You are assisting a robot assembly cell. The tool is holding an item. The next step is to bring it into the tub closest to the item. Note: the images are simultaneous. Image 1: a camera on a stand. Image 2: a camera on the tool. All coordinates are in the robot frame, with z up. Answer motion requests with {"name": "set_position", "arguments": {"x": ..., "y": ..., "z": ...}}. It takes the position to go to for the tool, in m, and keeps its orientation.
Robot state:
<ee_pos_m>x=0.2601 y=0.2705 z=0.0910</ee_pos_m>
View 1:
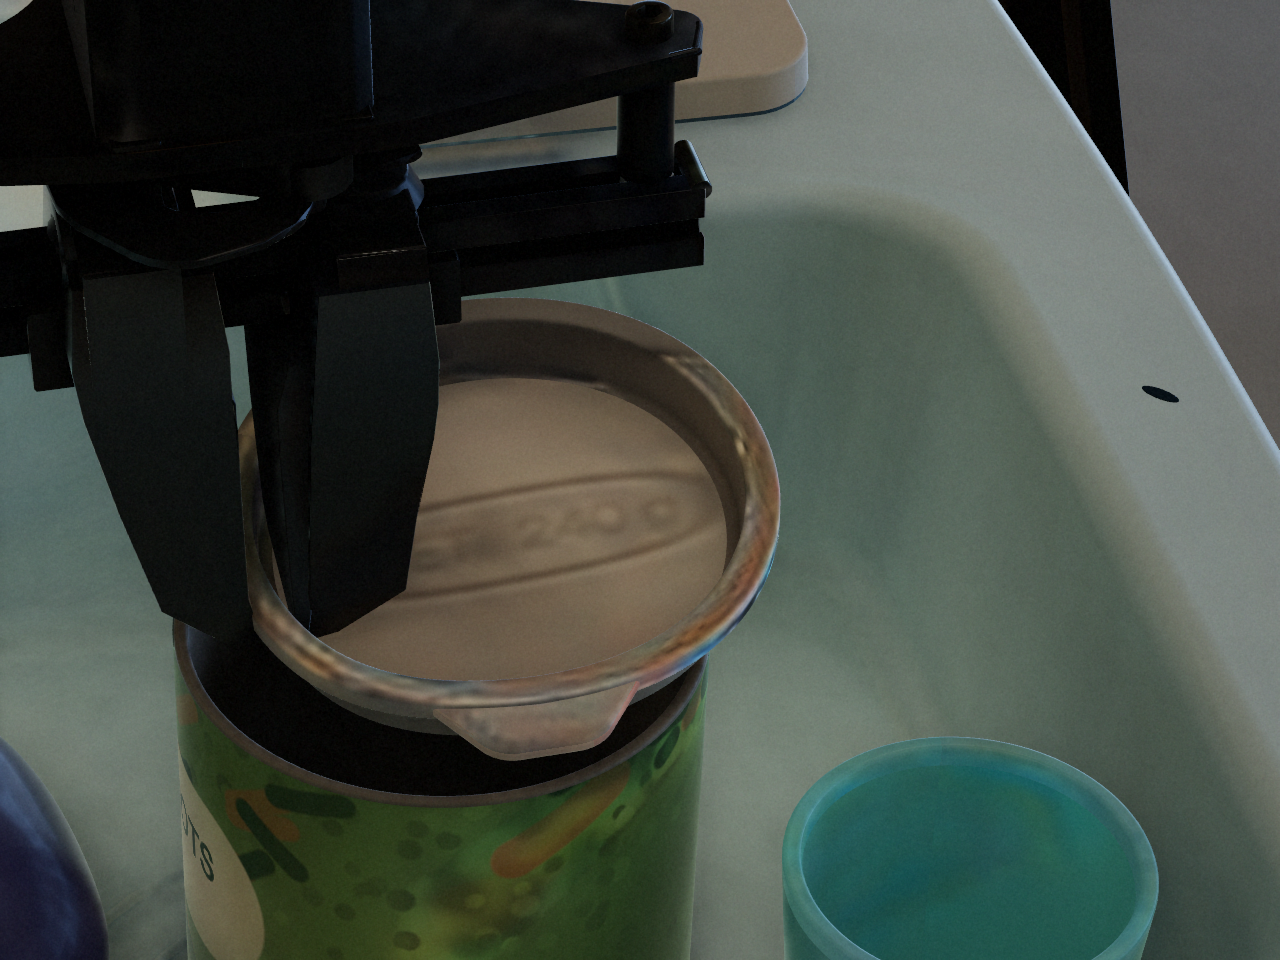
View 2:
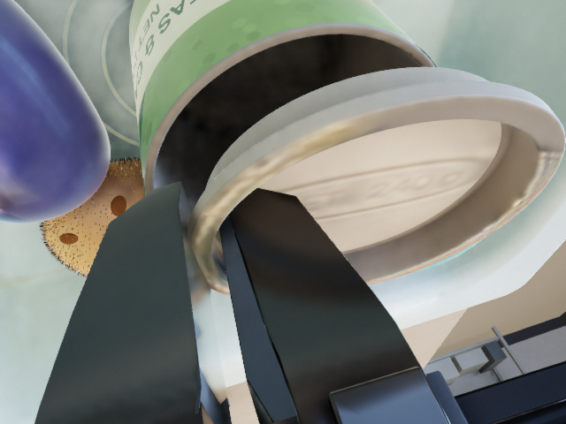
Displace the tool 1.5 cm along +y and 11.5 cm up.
{"name": "set_position", "arguments": {"x": 0.2601, "y": 0.2855, "z": 0.2060}}

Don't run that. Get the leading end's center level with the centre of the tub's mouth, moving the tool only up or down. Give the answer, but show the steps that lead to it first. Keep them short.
Now at x=0.2601 y=0.2705 z=0.0910
Move by x=0.0000 y=0.0000 z=-0.0077
x: 0.2601 + 0.0000 = 0.2601
y: 0.2705 + 0.0000 = 0.2705
z: 0.0910 - 0.0077 = 0.0833
Answer: {"name": "set_position", "arguments": {"x": 0.2601, "y": 0.2705, "z": 0.0833}}
